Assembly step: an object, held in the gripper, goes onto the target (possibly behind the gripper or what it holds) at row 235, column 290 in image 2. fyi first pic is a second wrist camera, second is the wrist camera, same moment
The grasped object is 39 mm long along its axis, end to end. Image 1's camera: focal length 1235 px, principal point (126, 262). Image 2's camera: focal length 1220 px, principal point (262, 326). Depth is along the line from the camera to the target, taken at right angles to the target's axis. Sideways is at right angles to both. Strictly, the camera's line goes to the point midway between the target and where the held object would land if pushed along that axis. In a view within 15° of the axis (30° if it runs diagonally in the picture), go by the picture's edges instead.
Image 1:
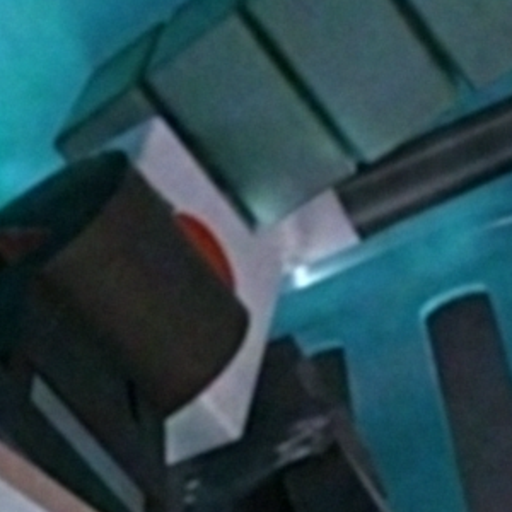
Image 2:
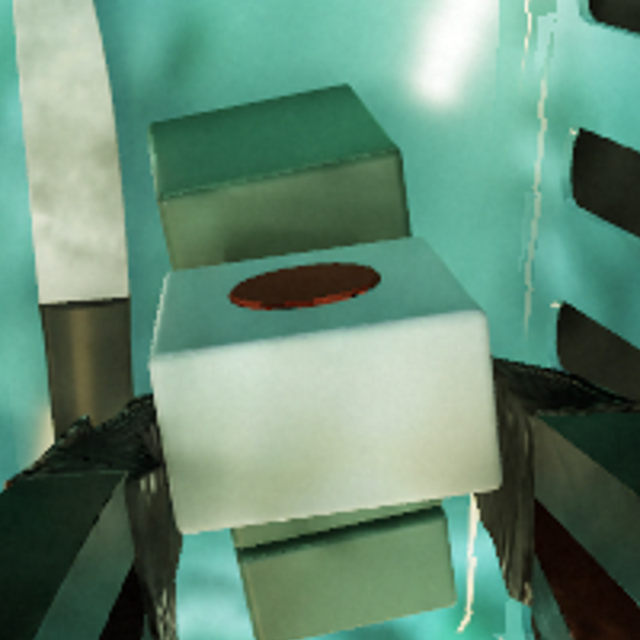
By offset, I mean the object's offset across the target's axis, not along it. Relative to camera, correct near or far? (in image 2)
Near
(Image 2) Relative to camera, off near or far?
Far
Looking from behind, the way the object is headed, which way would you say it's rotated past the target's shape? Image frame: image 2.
Clockwise.
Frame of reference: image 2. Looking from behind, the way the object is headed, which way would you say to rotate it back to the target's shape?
Counterclockwise.
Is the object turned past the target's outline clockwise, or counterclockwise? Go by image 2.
clockwise
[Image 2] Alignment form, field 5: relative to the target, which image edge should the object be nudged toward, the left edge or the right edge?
Right edge
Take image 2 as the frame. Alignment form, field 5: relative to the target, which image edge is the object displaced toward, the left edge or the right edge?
Left edge
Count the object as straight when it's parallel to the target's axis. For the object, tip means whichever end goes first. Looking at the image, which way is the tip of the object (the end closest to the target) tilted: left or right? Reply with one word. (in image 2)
right
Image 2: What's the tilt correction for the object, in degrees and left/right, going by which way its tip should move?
2° left
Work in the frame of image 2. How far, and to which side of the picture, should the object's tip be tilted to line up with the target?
2° to the left
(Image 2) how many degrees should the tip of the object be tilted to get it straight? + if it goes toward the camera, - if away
+11°
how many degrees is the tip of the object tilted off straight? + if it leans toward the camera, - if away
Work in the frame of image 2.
-11°
